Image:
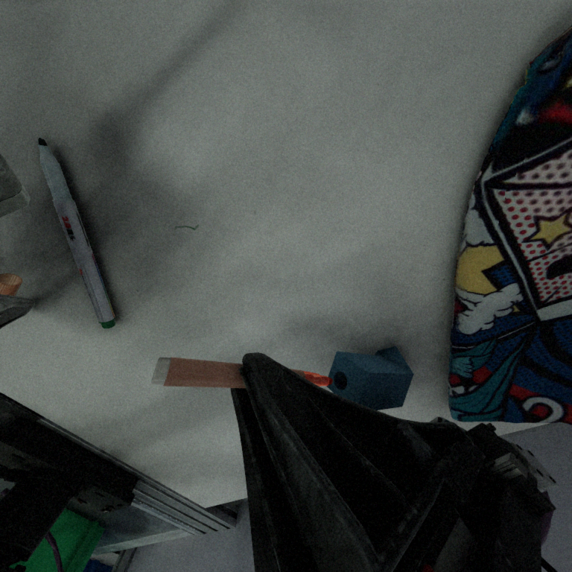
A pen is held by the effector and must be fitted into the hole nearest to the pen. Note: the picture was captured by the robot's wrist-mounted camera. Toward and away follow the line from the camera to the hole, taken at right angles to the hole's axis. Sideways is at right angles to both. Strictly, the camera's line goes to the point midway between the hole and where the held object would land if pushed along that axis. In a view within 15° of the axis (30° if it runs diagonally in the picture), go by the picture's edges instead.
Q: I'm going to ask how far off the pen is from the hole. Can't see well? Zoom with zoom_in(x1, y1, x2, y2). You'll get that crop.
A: zoom_in(290, 340, 390, 440)
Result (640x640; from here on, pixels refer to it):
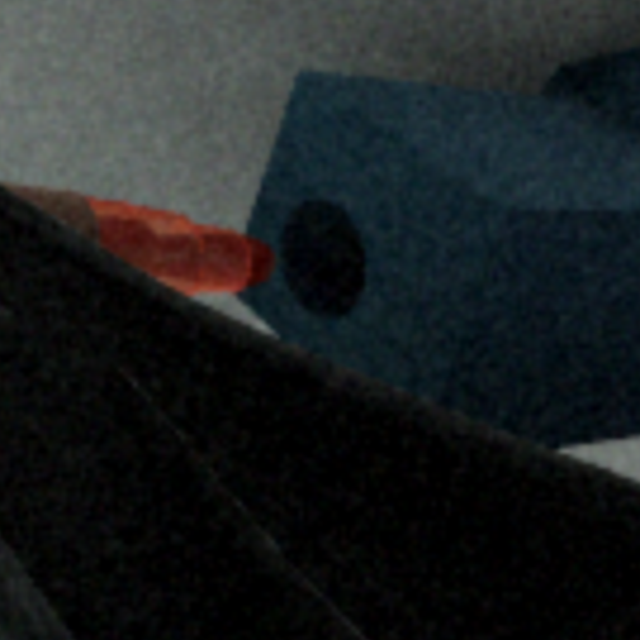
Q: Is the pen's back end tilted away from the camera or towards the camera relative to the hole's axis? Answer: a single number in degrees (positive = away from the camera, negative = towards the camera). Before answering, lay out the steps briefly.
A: If it were straight, the pen would be seen about 42° from end-on
It's seen about 46° from end-on
Its back end leans 46 - 42 = 4° away from the camera, so its leading end points towards the camera
Final answer: 4
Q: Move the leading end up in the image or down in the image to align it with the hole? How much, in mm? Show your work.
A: Leading end at [273, 261], hole at [321, 257]
Gap along the axis ≈ 7.9 mm
Pushed straight in, it lands at [322, 261]
Its miss has a component of 3.1 px down in the image
Scale that way ≈ 10.22 px/mm
Offset = 3.1 / 10.22 = 0.3 mm
Final answer: up, 0.3 mm
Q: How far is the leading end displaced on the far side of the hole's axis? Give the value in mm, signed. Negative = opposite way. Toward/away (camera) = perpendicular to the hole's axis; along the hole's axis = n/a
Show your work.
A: Leading end at [273, 261], hole at [321, 257]
Gap along the axis ≈ 7.9 mm
Pushed straight in, it lands at [322, 261]
Its miss has a component of 0.5 px towards the camera
Scale that way ≈ 7.16 px/mm
Offset = 0.5 / 7.16 = 0.1 mm
Final answer: -0.1
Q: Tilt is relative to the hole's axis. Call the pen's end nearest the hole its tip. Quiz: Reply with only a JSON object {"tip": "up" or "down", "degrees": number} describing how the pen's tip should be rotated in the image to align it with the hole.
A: {"tip": "up", "degrees": 3}
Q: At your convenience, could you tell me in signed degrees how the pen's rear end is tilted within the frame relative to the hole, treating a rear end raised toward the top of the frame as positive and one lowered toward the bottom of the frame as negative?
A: +3°
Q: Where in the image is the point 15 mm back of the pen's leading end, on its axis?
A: [162, 254]
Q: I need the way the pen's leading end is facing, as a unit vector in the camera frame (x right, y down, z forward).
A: [0.85, 0.26, 0.46]
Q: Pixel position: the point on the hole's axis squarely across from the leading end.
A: [272, 258]
